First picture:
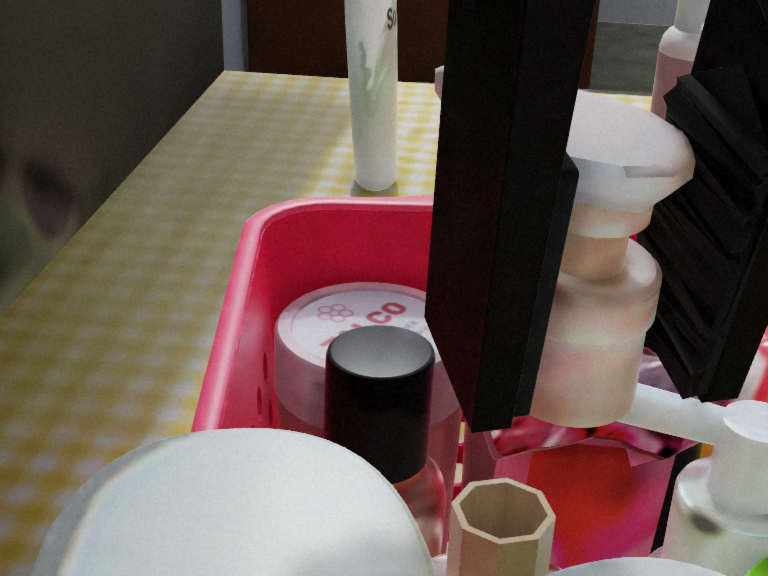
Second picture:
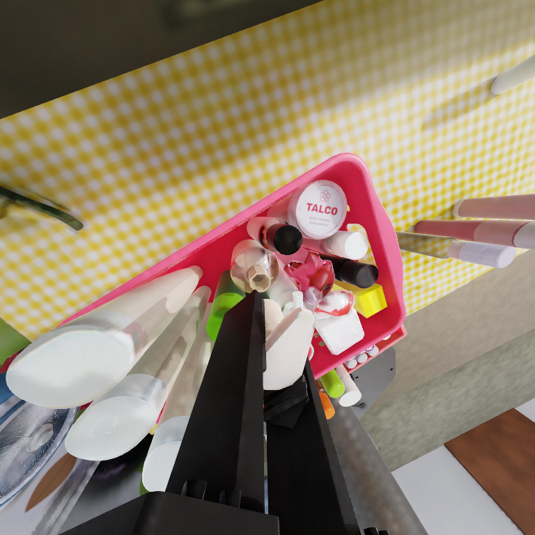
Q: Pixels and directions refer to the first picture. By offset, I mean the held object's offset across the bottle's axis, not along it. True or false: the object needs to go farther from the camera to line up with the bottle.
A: True

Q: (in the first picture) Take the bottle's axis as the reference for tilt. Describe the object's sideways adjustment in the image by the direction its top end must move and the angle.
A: Left, 2.9°

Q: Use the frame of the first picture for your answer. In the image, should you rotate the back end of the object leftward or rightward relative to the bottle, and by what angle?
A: Leftward, 2.9°

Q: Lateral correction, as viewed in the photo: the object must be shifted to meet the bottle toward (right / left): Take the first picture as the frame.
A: Left

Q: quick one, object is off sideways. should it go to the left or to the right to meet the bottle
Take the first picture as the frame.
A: to the left

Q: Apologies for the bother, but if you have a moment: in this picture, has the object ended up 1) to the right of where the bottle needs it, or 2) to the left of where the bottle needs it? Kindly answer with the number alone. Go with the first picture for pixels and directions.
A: 1

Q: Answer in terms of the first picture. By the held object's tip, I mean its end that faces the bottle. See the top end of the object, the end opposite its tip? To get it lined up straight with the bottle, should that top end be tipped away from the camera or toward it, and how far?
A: Away from the camera, 4.6 degrees.
